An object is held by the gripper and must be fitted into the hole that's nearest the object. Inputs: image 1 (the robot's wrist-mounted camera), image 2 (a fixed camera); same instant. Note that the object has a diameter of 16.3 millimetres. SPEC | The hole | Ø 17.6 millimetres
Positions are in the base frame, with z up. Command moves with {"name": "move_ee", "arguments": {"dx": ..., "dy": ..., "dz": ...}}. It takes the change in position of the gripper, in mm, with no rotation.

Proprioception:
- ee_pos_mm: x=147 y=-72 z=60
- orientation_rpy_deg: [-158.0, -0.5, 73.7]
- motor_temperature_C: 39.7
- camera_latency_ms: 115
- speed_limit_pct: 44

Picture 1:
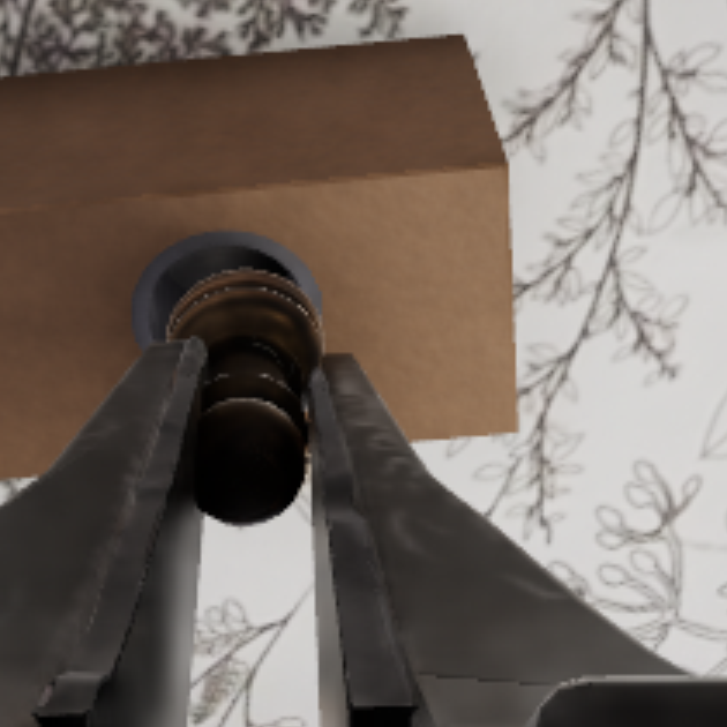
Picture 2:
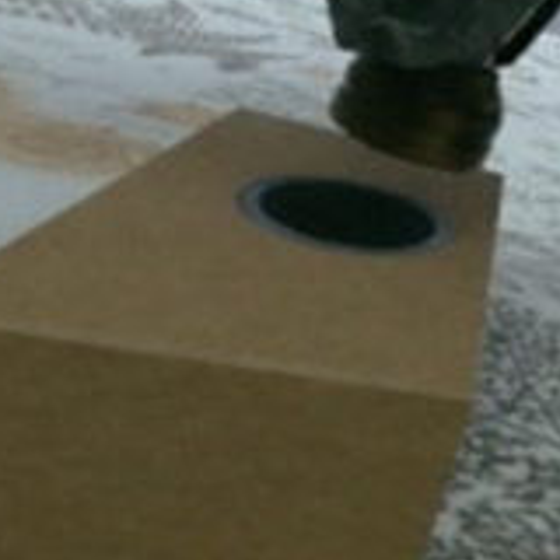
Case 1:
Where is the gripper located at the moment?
x=147 y=-72 z=60
